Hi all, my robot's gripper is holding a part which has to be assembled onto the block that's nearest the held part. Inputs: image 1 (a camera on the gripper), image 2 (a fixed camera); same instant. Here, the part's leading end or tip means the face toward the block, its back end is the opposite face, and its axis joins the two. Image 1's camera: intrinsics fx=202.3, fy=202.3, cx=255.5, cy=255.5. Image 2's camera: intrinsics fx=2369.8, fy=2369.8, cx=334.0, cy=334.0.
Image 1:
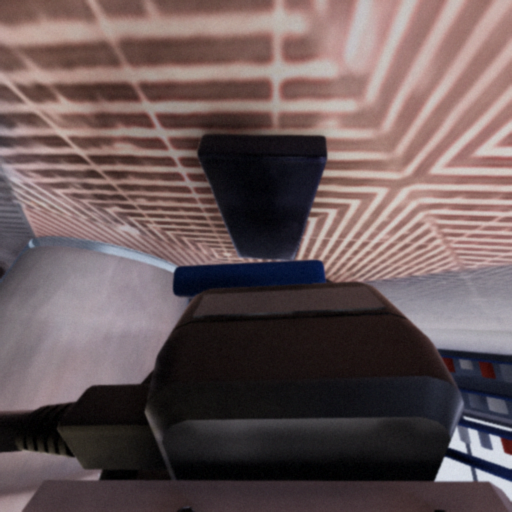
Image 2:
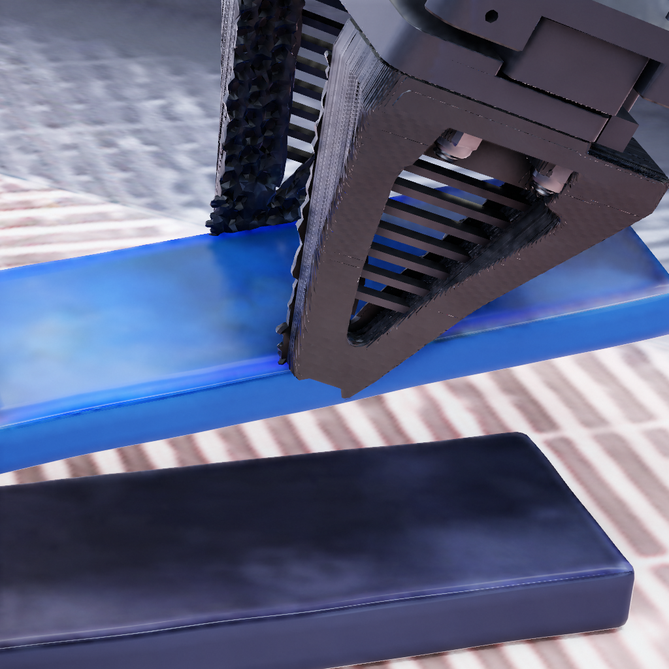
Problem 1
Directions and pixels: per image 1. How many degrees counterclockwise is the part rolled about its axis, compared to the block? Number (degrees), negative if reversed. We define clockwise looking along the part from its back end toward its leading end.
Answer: -0.3

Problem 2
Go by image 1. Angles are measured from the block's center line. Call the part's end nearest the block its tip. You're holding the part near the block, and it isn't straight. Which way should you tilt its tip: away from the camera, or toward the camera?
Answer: away

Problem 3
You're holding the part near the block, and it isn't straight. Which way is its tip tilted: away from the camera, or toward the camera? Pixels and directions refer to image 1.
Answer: toward

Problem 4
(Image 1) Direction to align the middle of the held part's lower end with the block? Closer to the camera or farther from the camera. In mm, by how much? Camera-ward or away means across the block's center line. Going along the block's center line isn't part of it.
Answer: Farther, 4.4 mm

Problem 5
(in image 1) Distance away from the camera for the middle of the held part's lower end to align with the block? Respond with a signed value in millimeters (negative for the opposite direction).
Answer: 4.4
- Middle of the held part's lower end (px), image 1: (258, 283)
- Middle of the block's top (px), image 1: (264, 229)
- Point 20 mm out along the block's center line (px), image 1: (262, 252)
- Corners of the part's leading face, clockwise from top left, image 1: (171, 264), (325, 256), (288, 290), (235, 292)
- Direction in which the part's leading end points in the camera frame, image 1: [-0.04, -0.97, 0.25]
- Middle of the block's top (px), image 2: (274, 528)
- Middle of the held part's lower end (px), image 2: (305, 332)
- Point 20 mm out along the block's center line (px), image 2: (279, 446)
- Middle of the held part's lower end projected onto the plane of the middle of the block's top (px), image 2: (293, 525)
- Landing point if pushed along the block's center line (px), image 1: (263, 226)
